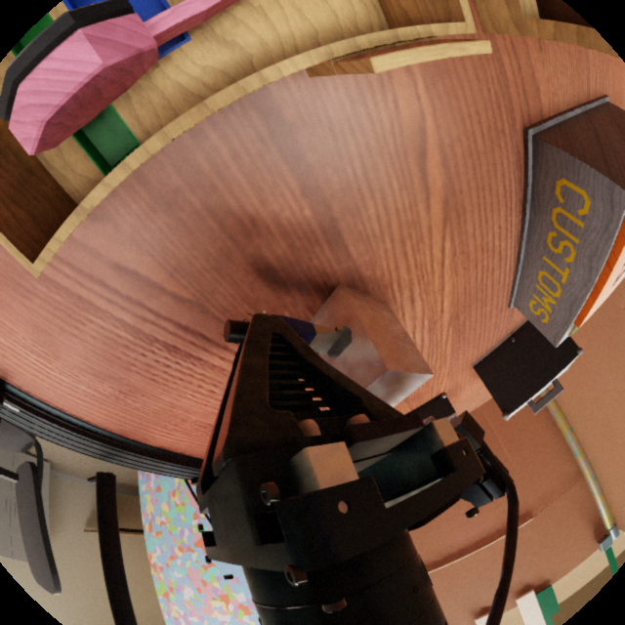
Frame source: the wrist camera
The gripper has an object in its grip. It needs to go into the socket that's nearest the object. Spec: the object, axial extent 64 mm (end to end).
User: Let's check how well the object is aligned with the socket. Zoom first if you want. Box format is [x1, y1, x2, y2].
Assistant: [160, 200, 380, 420]
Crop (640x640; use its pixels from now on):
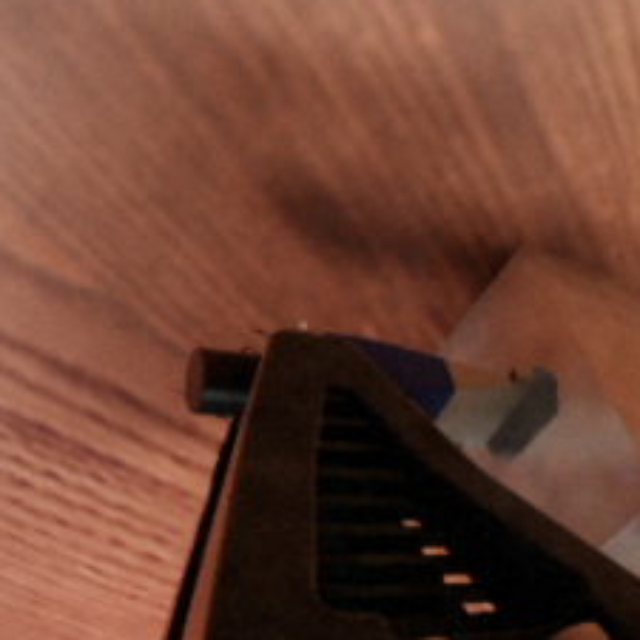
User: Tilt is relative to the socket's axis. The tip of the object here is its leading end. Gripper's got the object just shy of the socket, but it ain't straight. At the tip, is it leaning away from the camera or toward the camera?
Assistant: Toward
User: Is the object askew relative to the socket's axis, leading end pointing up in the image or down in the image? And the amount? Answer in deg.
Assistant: up, 5°
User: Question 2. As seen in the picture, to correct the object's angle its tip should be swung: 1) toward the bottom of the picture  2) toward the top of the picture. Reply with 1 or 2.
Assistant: 1
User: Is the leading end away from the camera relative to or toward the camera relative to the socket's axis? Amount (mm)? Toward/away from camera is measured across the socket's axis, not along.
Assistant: toward, 0.2 mm
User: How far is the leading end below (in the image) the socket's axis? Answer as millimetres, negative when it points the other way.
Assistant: -0.3
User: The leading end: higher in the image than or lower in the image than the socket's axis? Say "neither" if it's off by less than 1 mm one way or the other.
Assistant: neither
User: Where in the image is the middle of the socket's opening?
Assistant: (520, 415)
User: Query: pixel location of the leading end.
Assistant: (506, 411)
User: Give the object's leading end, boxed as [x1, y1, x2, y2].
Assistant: [477, 369, 537, 449]
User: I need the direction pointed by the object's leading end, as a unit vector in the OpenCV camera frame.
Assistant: [0.83, 0.13, 0.55]
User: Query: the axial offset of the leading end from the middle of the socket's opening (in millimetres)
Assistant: 4.3 mm
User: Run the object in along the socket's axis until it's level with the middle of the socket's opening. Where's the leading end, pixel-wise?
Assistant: (522, 414)
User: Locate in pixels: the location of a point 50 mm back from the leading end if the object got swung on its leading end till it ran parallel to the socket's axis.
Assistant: (283, 364)
